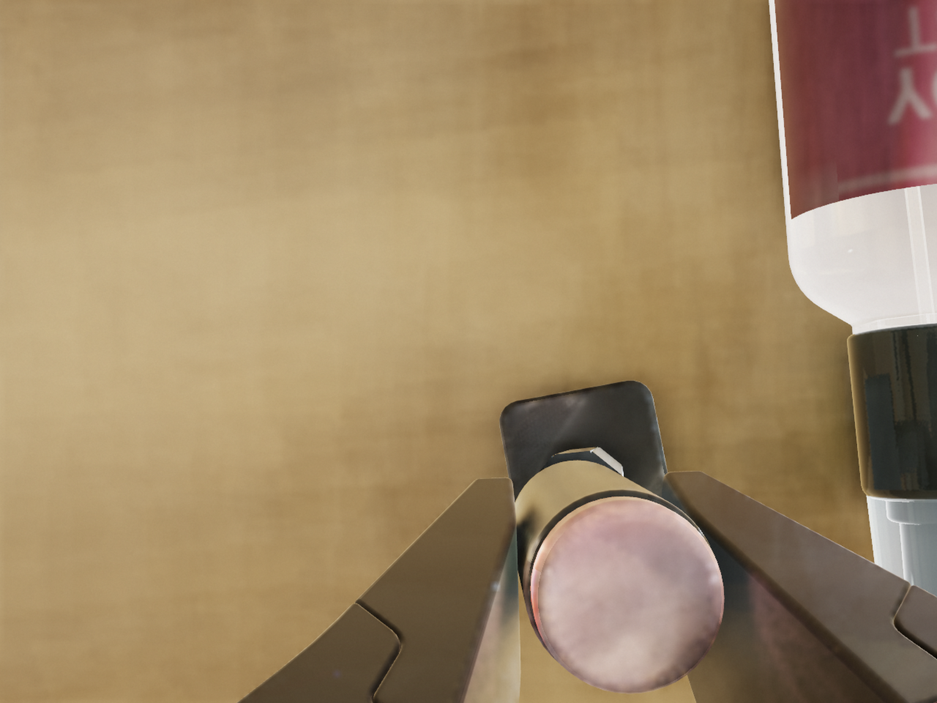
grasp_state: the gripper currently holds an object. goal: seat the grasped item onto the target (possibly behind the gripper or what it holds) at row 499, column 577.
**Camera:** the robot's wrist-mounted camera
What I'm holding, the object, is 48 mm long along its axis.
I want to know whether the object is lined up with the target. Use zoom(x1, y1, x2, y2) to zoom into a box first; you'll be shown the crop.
zoom(440, 430, 690, 680)
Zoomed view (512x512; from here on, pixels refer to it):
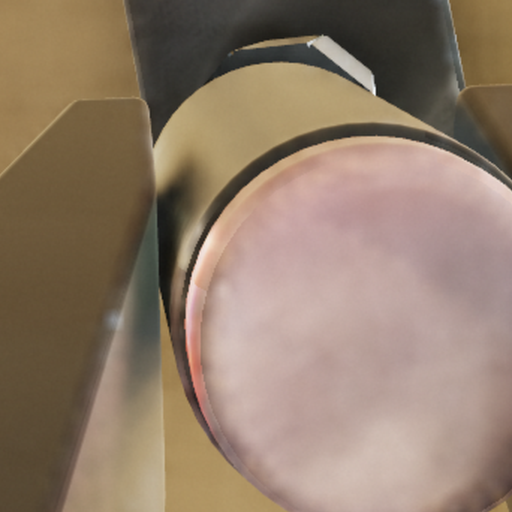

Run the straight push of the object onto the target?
No. Swing the object's tail end 8° left, pivoting on its leading end. Move the object 0.0035 m up in the image. Then guide it straight on.
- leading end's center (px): (281, 200)
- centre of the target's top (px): (281, 142)
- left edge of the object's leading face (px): (143, 200)
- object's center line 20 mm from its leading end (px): (315, 246)
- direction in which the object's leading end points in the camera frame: [0.02, 0.06, 1.00]

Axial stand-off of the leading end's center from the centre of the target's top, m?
Unclear from nearly end-on: roughly 0.0000 to 0.0070 m. A side view would settle it.
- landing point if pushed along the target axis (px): (283, 197)
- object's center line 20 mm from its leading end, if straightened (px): (263, 237)
